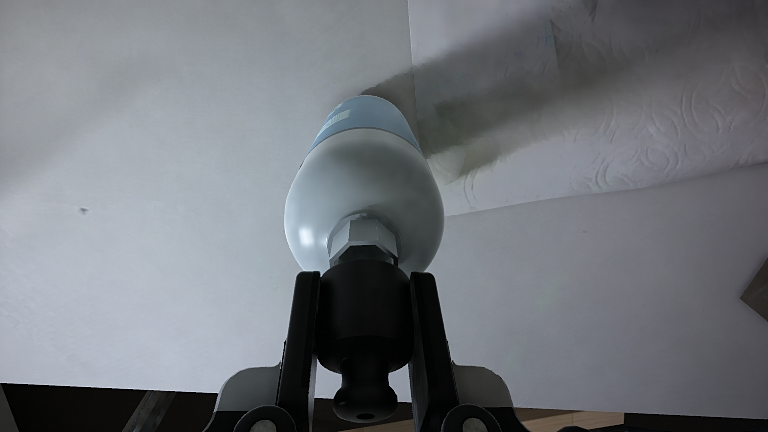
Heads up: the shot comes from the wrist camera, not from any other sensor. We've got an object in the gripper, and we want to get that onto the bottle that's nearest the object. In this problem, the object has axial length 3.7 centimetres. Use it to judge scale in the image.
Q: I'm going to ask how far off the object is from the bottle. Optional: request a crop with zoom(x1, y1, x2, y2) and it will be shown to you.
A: zoom(230, 152, 510, 432)
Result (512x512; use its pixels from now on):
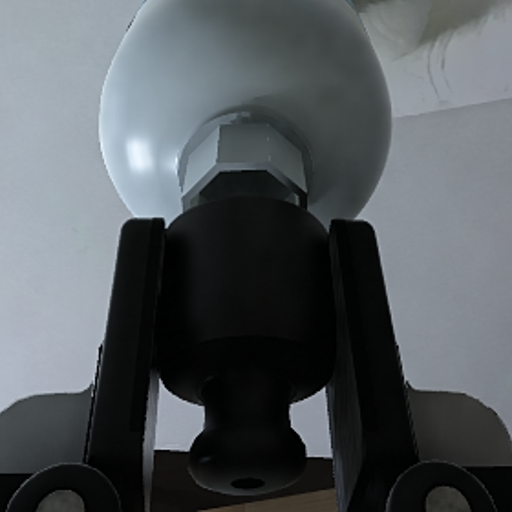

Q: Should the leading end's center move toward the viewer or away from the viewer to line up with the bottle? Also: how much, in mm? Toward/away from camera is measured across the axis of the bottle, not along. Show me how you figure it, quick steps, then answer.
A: Leading end at (245, 243), bottle at (245, 218)
Gap along the axis ≈ 6.1 mm
Pushed straight on, it lands at (246, 224)
Its miss has a component of 6.1 px away from the viewer
Scale that way ≈ 5.11 px/mm
Offset = 6.1 / 5.11 = 1.2 mm
Answer: Toward, 1.2 mm

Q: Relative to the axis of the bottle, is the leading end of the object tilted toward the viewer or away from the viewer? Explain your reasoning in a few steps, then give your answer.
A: If it were straight, the object would be seen about 32° from end-on
It's seen about 56° from end-on
Its back end leans 56 - 32 = 24° away from the viewer, so its leading end points toward the viewer
Answer: Toward
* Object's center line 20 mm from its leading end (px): (246, 360)
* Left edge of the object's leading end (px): (160, 244)
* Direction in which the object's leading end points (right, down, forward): [-0.04, -0.73, 0.68]
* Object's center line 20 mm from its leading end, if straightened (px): (244, 322)
